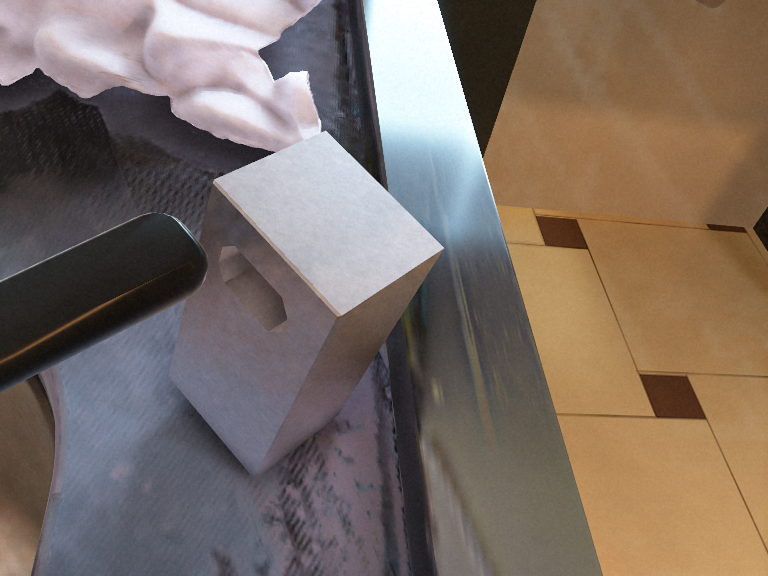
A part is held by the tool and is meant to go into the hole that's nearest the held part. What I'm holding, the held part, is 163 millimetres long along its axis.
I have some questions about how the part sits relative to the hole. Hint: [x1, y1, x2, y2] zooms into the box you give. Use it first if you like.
[0, 0, 470, 470]
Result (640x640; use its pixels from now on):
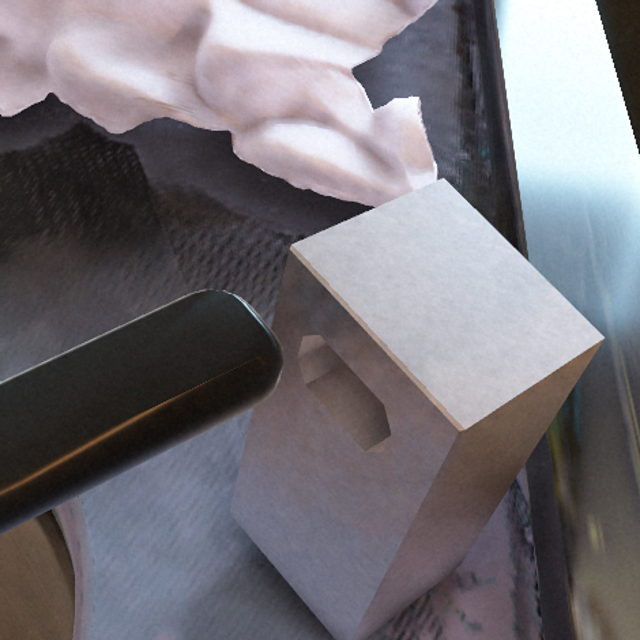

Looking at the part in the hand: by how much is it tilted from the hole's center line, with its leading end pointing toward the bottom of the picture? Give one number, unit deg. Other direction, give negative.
0.4

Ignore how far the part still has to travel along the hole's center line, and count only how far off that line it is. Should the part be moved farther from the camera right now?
No

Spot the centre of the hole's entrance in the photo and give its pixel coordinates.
(342, 394)

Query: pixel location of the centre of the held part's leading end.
(261, 329)

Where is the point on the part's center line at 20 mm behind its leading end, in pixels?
(133, 391)

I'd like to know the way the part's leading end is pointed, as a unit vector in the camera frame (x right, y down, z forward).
[0.68, -0.44, 0.59]

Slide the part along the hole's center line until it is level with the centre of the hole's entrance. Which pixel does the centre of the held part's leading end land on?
(284, 318)
